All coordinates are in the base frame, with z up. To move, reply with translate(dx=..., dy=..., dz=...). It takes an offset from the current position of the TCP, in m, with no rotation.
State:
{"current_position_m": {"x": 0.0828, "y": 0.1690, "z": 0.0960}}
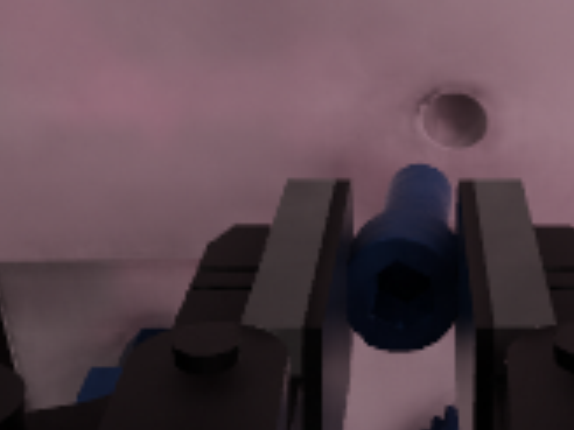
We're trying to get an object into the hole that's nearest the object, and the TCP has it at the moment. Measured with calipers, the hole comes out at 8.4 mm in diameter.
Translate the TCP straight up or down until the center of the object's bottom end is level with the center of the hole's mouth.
translate(dx=0.0000, dy=0.0000, dz=-0.0187)

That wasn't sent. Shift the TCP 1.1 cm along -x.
translate(dx=-0.0110, dy=0.0000, dz=0.0000)
